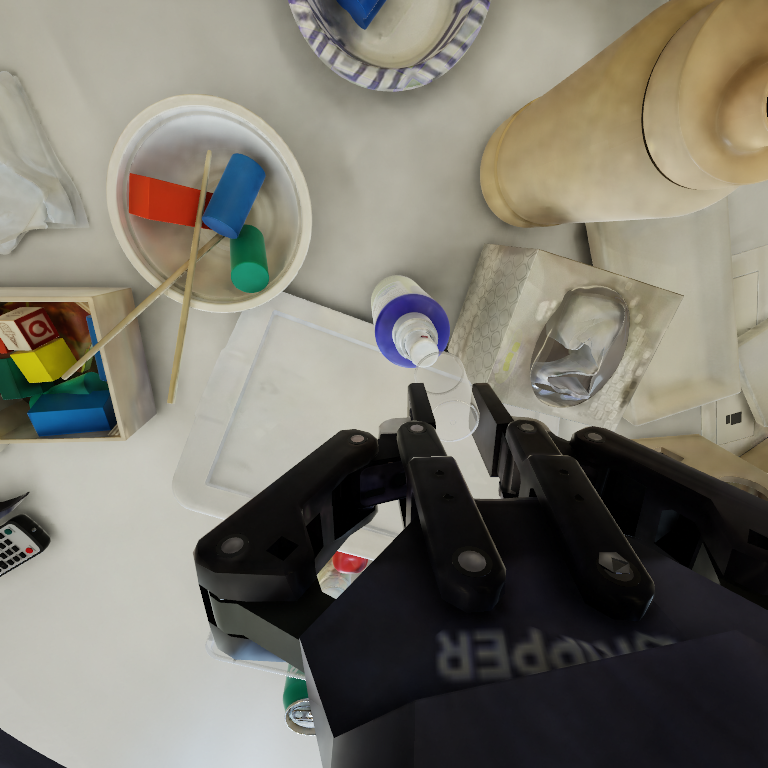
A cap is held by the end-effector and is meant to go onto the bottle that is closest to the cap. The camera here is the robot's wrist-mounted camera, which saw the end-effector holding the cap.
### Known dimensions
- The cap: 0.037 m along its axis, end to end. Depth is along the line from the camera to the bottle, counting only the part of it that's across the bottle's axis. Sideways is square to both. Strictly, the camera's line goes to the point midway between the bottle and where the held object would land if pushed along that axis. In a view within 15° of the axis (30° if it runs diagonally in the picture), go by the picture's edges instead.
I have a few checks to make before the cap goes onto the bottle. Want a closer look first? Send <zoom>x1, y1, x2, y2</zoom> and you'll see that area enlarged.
<zoom>370, 320, 510, 460</zoom>
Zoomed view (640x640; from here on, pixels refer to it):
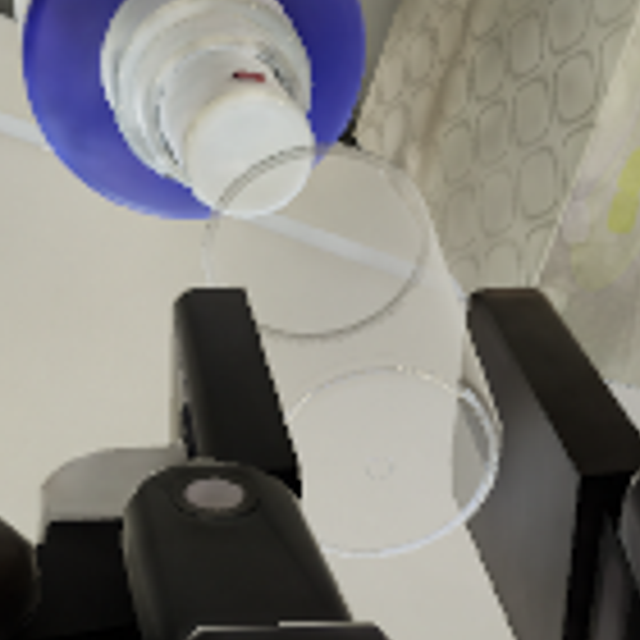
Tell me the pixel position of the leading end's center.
(316, 245)
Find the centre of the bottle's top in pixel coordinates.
(249, 155)
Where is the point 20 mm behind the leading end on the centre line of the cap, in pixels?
(347, 355)
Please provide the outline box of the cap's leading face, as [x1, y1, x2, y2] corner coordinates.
[202, 143, 430, 340]
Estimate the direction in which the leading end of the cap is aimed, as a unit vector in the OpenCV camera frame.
[-0.03, -0.53, 0.85]
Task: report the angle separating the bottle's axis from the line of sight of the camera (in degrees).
18
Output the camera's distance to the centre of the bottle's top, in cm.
22.6 cm
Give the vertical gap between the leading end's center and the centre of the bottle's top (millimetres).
37.2
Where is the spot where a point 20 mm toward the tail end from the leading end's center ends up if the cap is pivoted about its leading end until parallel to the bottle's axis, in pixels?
(355, 314)
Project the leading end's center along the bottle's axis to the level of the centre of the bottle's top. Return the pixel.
(261, 147)
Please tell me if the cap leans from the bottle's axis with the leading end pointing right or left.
Right
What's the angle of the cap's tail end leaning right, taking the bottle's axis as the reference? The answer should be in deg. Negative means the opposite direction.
-7
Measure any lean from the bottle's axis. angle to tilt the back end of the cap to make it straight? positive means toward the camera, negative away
+10°
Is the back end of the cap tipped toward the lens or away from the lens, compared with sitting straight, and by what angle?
Away from the lens, 10°
